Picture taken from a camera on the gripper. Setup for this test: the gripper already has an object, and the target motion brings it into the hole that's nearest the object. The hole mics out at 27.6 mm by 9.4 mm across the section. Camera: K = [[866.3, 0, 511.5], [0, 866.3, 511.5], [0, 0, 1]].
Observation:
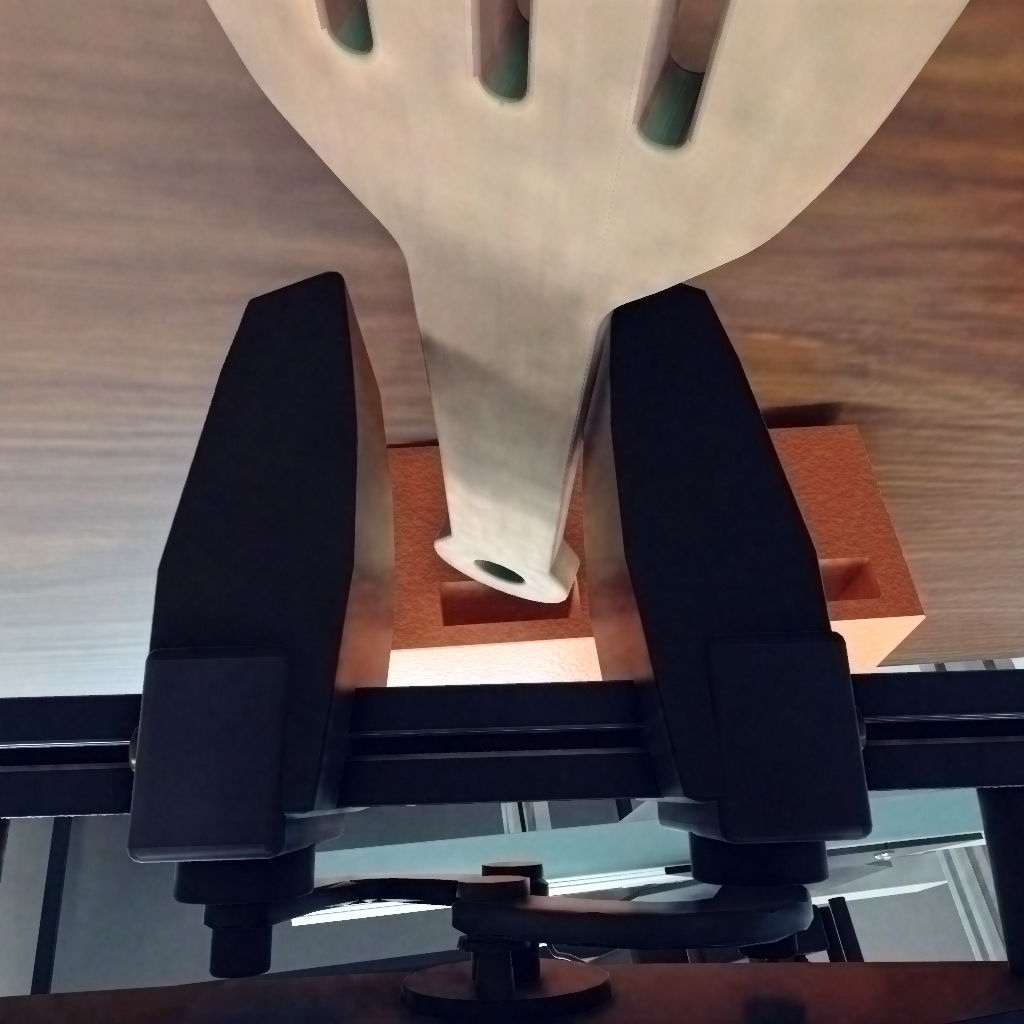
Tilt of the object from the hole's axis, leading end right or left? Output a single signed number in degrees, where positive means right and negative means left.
0
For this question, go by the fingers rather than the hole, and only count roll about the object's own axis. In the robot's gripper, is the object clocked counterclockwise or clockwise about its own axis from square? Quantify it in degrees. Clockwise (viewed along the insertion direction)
clockwise, 23°
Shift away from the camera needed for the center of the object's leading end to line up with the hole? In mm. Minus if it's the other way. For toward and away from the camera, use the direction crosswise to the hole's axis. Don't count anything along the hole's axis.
-2
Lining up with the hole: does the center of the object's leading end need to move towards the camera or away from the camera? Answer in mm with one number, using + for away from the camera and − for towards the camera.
-2
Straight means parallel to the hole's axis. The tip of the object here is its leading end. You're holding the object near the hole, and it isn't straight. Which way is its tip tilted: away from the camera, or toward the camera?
away
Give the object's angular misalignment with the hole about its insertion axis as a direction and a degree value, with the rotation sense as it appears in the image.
clockwise 26 deg
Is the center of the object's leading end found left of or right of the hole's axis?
left
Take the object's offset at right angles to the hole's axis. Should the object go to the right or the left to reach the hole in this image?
The right
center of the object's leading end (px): [506, 574]
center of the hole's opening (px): [509, 599]
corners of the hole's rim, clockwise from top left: [438, 582], [576, 574], [582, 617], [440, 626]
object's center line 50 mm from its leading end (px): [509, 476]
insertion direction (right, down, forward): [-0.02, 0.53, 0.85]
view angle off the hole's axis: 26°
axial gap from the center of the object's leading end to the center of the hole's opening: 7 mm
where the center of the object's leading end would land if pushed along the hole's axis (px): [505, 591]
